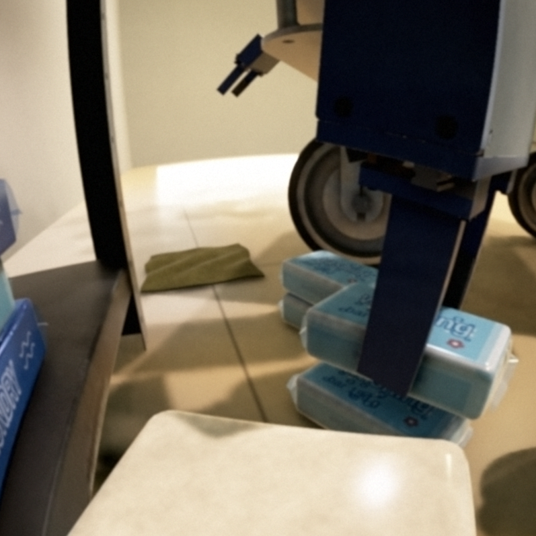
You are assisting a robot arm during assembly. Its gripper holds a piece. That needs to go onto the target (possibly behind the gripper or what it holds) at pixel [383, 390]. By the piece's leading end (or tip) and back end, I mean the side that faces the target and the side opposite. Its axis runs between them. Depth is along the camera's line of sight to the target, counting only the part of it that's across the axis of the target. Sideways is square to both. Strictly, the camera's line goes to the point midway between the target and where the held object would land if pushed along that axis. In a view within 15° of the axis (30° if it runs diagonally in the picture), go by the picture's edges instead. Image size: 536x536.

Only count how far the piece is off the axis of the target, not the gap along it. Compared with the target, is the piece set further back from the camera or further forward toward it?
Further forward

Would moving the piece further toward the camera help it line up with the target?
No

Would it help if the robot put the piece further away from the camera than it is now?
Yes

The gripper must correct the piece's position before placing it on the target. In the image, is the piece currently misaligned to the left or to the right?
To the right

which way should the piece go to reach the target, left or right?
left

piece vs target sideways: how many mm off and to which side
9.4 mm, right

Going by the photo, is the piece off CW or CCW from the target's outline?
It's off 7° CCW.
